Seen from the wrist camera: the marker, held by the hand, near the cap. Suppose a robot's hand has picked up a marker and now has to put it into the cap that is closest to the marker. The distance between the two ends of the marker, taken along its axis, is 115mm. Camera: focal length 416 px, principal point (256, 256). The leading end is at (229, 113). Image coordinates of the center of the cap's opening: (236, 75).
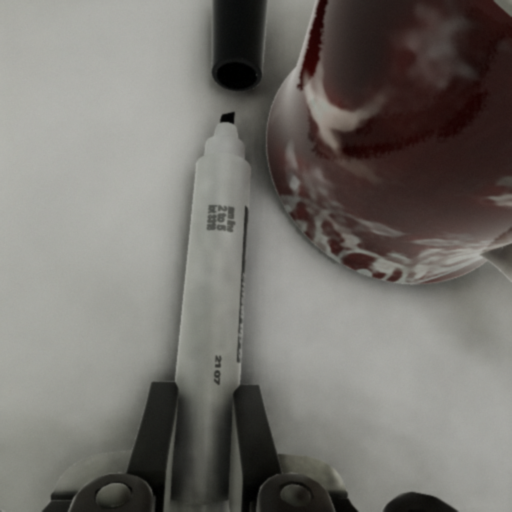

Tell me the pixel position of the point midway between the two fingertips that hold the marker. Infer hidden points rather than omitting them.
(203, 420)

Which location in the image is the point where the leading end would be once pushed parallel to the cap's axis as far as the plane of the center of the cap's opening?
(231, 75)

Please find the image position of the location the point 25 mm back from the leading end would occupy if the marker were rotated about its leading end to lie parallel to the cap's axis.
(225, 185)

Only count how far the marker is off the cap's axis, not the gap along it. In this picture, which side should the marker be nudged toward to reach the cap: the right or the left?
It should be nudged toward the right.

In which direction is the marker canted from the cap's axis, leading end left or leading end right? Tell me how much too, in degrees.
Right, 1 degree

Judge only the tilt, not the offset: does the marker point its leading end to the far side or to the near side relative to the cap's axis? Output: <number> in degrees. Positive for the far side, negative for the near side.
3

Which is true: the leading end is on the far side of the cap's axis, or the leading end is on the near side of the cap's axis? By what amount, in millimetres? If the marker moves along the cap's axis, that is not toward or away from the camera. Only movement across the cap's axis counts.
0 mm

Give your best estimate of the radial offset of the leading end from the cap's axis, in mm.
2 mm
